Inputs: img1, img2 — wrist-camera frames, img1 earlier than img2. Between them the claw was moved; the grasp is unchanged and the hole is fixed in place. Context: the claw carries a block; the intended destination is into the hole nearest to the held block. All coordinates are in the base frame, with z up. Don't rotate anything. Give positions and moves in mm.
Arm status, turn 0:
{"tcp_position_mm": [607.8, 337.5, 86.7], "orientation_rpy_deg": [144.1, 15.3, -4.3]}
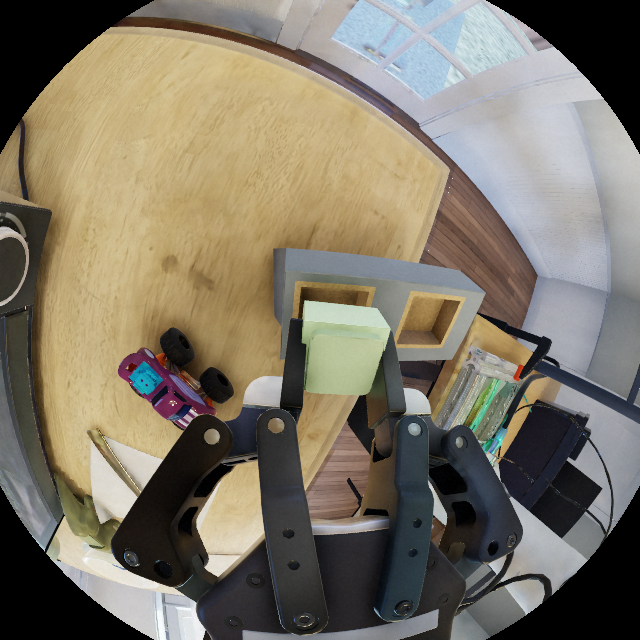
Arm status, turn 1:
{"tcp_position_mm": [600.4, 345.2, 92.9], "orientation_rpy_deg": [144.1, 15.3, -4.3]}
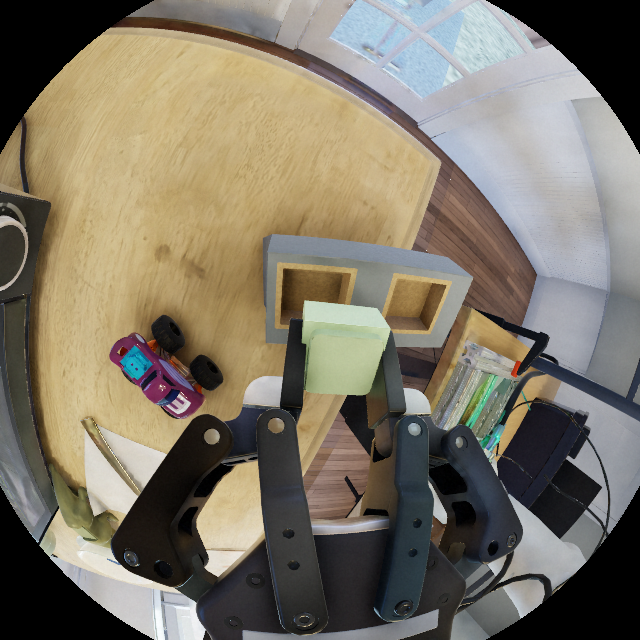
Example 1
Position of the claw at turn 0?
[607.8, 337.5, 86.7]

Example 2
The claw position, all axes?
[600.4, 345.2, 92.9]

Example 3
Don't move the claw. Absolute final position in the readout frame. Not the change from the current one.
[600.4, 345.2, 92.9]
